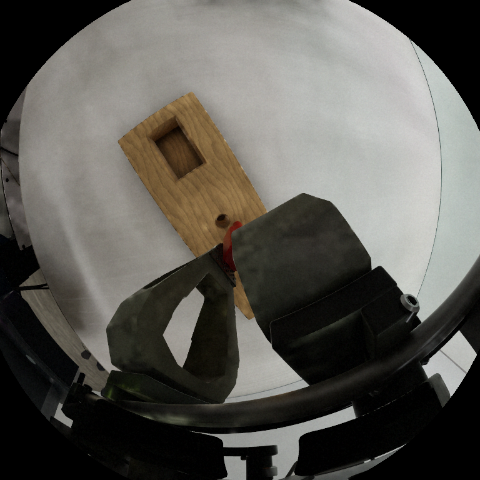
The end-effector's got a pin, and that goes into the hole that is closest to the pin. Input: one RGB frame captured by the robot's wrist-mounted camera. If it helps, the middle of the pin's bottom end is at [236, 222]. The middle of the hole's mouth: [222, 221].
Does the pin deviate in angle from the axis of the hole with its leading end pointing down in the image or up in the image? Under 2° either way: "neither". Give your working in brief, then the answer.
Leading end at [236, 222]
10 mm back along its center line: [237, 229]
If it were straight, that would be at [239, 226]
The difference has a component of 2.8 px down in the image
At about 1.46 px/mm, that's 2.8 / 1.46 = 1.9 mm
Its rear end leans asin(1.9 / 10) = 11° that way, so its leading end points up in the image
=> Up

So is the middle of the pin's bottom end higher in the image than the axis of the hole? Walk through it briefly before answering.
Leading end at [236, 222], hole at [222, 221]
Gap along the axis ≈ 1.7 mm
Pushed straight in, it lands at [236, 222]
Its miss has a component of 1.5 px down in the image
Scale that way ≈ 1.36 px/mm
Offset = 1.5 / 1.36 = 1.1 mm
=> No

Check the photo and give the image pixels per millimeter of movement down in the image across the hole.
1.4

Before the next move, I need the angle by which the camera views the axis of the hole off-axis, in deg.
14°

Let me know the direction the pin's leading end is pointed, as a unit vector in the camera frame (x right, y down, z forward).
[-0.07, -0.49, 0.87]

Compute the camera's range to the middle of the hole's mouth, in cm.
13.0 cm
